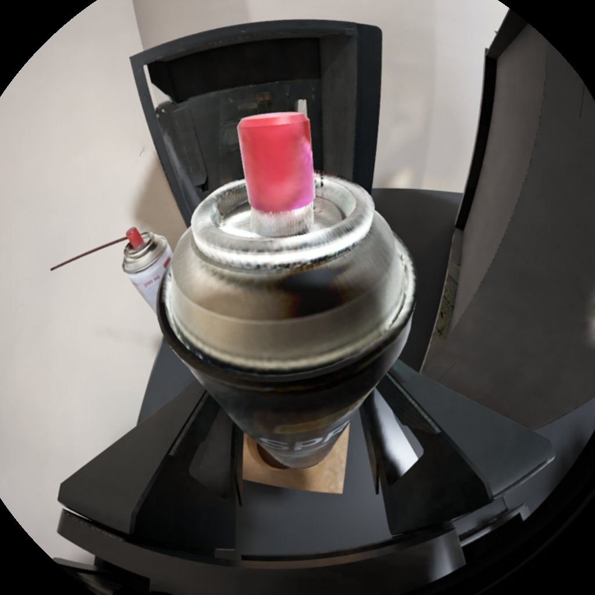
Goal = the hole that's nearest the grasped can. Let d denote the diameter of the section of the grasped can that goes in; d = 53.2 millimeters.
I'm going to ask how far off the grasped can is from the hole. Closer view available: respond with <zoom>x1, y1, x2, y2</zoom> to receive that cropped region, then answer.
<zoom>120, 220, 420, 520</zoom>
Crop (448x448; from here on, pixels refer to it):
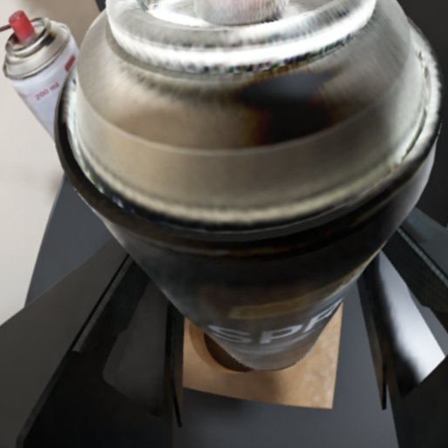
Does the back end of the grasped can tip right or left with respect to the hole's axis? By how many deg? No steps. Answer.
5° right
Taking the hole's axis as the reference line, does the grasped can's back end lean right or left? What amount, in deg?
5° right
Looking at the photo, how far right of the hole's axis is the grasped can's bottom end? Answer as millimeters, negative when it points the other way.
22.5
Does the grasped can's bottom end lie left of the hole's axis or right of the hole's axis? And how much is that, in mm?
22.5 mm right
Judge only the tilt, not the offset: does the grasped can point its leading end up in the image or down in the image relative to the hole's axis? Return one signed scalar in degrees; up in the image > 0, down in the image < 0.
-4
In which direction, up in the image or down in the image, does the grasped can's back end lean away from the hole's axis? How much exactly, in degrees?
4° up
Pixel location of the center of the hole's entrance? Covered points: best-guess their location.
(234, 327)
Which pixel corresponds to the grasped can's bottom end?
(269, 320)
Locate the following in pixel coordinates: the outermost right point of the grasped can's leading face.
(322, 319)
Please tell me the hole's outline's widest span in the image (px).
93
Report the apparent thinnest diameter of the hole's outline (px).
90
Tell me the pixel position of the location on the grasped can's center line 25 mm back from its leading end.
(268, 310)
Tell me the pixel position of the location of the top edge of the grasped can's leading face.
(268, 272)
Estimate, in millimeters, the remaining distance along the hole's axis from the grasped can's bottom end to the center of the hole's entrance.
Unclear from nearly end-on: probably 24 to 47 mm. A side view would help.
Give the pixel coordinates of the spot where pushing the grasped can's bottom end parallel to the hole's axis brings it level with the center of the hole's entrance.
(273, 325)
